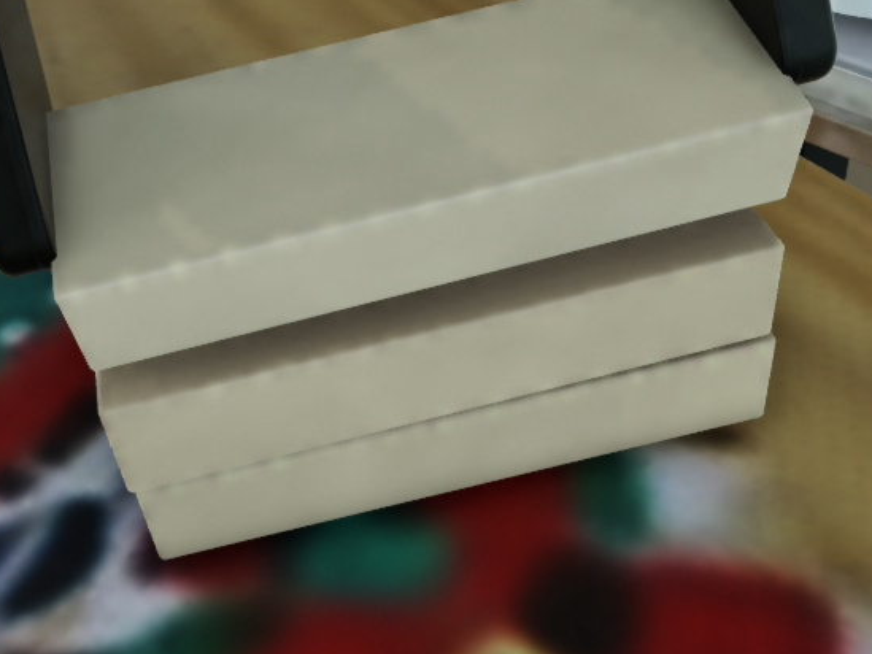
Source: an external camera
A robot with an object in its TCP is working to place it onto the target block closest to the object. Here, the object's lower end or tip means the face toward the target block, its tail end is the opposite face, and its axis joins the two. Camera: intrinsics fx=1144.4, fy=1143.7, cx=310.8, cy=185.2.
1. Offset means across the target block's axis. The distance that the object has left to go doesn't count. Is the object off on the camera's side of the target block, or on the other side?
the other side
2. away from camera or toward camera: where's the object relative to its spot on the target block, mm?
away from camera, 2.4 mm
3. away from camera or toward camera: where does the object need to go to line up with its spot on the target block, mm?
toward camera, 2.4 mm
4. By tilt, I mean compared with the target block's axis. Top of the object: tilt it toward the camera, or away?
Away
